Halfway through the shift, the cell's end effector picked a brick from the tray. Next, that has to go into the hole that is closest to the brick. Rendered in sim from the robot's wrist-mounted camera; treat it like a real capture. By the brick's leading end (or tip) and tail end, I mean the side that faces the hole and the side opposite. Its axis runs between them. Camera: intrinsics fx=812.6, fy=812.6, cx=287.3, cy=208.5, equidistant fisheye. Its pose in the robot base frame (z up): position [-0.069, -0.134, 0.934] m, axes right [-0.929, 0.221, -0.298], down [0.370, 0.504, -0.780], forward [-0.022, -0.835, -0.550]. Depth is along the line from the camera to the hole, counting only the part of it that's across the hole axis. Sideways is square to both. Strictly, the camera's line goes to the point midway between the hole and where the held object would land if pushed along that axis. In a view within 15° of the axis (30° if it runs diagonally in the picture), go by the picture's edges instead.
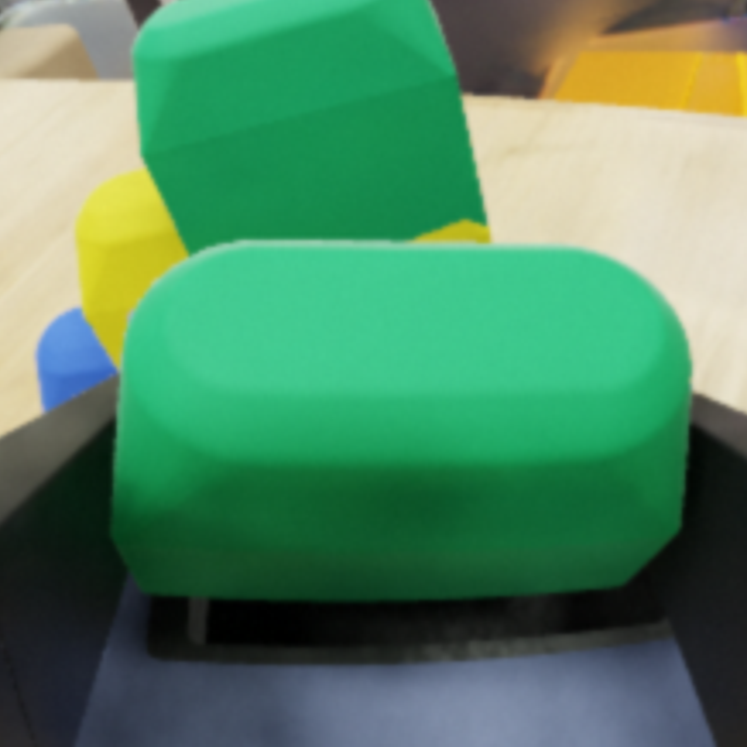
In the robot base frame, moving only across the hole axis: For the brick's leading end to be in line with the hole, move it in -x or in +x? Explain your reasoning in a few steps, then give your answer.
Move right ≈ 7.9 mm, along [-0.77, 0.54, -0.34]
Move away from the camera ≈ -2.2 mm, along [-0.59, -0.81, 0.04]
x: 7.9 × -0.77 + -2.2 × -0.59 = -4.8 mm
Answer: -x
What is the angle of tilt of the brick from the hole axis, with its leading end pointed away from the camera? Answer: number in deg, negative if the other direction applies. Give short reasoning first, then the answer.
If it were straight, the brick would be seen about 26° from end-on
It's seen about 25° from end-on
Its tail end leans 26 - 25 = 1° towards the camera, so its leading end points away from the camera
Answer: 1
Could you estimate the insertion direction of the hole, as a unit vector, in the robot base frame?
[0.25, -0.23, -0.94]
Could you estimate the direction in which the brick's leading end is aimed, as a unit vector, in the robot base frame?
[0.24, -0.25, -0.94]
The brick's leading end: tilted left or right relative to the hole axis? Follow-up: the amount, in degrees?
0 degrees
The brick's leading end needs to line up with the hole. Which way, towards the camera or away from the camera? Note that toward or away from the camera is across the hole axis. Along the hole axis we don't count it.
Towards
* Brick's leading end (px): (386, 490)
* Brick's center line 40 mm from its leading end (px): (424, 316)
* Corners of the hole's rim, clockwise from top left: (203, 428), (627, 422), (671, 620), (186, 642)
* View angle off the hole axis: 24 degrees
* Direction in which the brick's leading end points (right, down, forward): [0.01, 0.70, 0.72]
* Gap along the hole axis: 3.6 mm
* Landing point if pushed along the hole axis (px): (383, 501)
